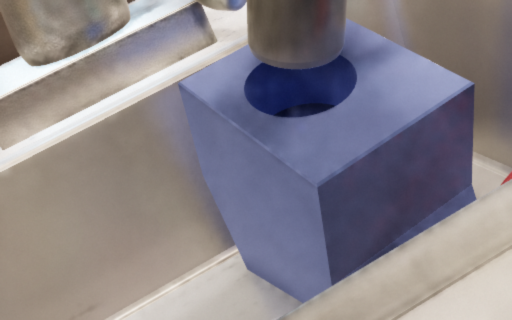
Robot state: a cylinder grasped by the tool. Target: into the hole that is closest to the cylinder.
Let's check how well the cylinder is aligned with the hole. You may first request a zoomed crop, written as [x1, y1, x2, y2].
[210, 0, 420, 210]
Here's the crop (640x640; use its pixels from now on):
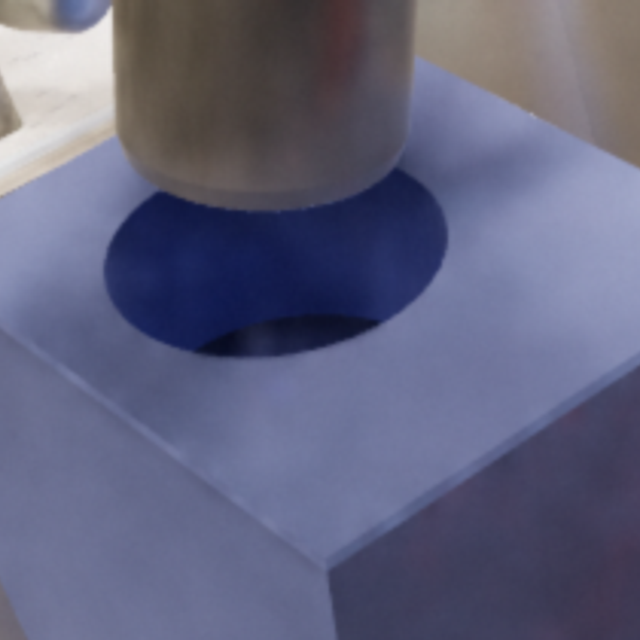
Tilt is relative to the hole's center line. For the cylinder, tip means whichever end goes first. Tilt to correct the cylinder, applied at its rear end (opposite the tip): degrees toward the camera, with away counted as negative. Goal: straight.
5°
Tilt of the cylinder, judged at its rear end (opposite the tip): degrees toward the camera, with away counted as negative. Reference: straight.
-5°
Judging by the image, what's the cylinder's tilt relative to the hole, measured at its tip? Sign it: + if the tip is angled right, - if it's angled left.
-8°
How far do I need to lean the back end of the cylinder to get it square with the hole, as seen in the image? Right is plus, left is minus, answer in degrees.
-8°
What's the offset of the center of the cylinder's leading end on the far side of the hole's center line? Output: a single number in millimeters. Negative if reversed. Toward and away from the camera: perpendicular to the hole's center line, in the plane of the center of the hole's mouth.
11
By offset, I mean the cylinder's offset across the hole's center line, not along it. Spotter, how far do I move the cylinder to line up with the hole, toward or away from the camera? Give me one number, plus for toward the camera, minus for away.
+11 mm
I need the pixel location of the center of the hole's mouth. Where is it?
(274, 248)
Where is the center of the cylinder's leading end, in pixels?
(262, 143)
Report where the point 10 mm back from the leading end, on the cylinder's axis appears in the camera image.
(263, 49)
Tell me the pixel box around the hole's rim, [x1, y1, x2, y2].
[104, 150, 448, 357]
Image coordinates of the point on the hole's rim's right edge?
(446, 221)
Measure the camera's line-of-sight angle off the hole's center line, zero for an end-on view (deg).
54°
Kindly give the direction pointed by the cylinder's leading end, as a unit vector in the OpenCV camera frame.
[0.02, 0.81, 0.59]
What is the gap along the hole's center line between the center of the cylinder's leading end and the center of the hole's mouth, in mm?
5 mm
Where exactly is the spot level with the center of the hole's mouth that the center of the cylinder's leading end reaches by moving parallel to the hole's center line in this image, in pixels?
(268, 185)
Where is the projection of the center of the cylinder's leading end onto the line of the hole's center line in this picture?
(267, 205)
